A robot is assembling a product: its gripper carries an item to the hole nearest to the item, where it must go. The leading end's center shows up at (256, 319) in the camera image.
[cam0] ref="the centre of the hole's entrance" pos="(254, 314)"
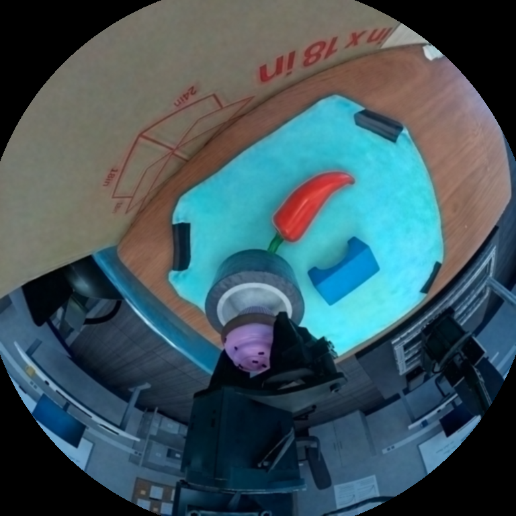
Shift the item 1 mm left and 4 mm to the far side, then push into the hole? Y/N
No. That move goes the wrong way. Shift the item 1 mm left and 4 mm to the near side. Then guide it straight in.

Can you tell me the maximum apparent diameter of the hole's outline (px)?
65

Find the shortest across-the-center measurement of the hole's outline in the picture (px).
49

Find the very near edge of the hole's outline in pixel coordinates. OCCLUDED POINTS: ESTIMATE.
(254, 287)

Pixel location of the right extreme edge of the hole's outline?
(287, 314)

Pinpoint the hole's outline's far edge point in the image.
(254, 336)

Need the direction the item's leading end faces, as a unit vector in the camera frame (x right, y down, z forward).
[-0.01, -0.40, 0.92]

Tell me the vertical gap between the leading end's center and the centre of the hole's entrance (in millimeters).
1

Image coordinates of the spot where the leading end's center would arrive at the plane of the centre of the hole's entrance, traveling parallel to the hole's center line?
(256, 318)
